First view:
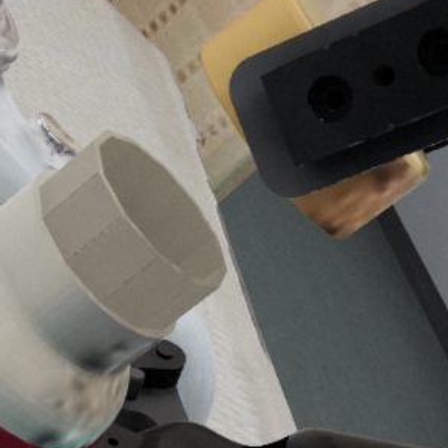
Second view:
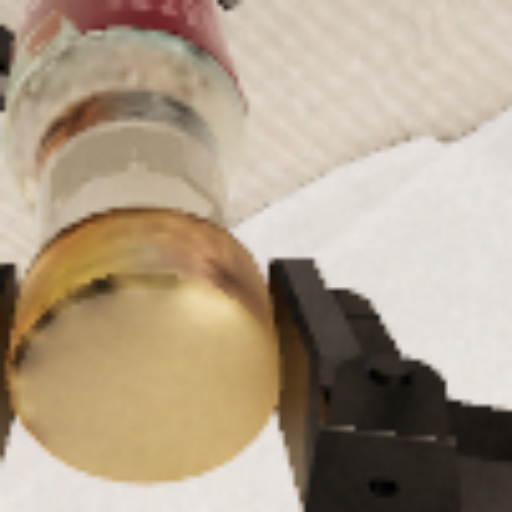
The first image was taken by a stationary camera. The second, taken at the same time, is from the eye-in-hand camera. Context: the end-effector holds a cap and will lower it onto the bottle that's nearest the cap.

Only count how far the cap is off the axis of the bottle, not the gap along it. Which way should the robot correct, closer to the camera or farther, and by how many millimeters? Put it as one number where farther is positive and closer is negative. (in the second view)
+3.3 mm
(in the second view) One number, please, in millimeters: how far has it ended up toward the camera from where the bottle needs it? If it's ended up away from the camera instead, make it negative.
+3.3 mm
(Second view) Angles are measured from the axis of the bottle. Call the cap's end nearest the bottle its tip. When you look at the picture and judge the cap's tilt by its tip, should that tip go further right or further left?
The tip should go further left.
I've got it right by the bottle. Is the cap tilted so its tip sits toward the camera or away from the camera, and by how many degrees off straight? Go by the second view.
Tip away from the camera, 2°
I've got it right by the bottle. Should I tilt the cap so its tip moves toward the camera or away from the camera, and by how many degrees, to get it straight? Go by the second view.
Tip toward the camera, 2°
